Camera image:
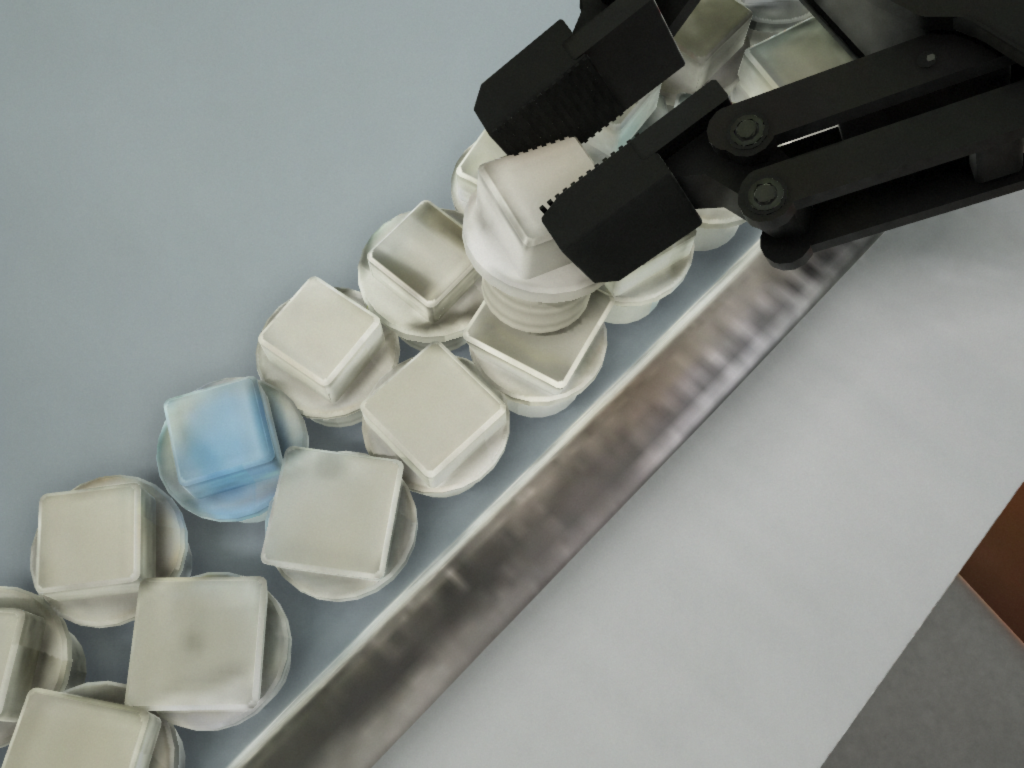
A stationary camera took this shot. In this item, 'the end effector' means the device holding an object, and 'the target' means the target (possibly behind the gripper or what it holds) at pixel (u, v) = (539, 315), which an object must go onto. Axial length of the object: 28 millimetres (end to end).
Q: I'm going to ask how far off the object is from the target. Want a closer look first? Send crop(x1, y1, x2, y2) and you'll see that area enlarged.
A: crop(330, 90, 670, 430)
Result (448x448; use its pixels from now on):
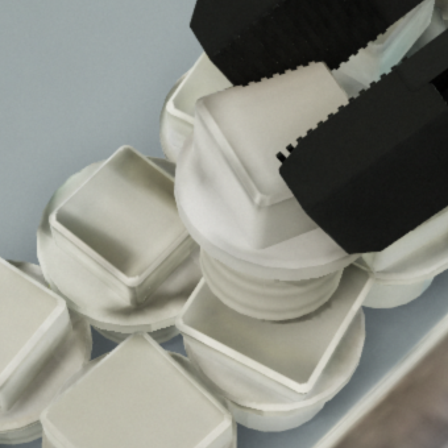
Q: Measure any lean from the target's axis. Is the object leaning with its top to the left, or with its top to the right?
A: Top to the right
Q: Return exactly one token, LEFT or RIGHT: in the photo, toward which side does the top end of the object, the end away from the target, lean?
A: RIGHT
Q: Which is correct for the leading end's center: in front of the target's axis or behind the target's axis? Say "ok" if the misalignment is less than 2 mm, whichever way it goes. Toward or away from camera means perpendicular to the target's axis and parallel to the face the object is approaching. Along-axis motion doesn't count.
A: behind
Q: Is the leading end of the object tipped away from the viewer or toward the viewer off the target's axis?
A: toward
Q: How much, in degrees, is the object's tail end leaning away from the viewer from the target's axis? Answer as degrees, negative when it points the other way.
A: 7
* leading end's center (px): (270, 263)
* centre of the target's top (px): (276, 297)
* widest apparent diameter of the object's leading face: 144 px
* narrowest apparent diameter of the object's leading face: 118 px
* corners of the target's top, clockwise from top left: (246, 205), (380, 271), (307, 394), (170, 323)
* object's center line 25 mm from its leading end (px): (288, 144)
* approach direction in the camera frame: [0.00, 0.38, 0.92]
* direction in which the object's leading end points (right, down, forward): [-0.07, 0.49, 0.87]
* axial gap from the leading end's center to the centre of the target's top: 1.9 mm
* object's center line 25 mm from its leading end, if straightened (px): (275, 164)
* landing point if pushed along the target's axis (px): (270, 270)
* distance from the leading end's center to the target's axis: 4.2 mm
